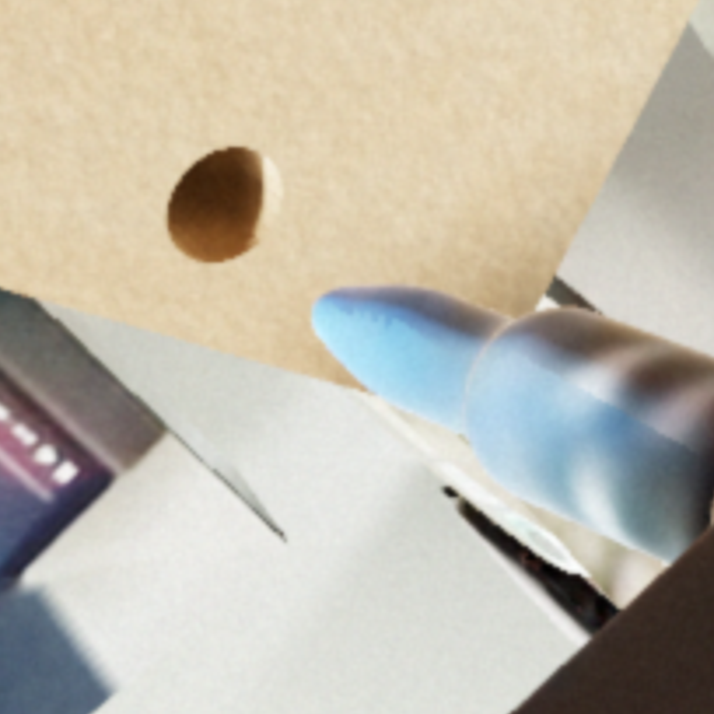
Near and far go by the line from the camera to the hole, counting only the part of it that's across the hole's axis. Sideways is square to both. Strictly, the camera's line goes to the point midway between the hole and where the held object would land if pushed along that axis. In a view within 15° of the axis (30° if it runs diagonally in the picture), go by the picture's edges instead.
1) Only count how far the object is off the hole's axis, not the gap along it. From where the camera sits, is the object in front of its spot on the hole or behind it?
in front

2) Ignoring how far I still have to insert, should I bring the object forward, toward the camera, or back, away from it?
I should bring it back.

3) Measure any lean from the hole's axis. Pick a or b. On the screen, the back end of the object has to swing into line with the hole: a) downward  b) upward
a
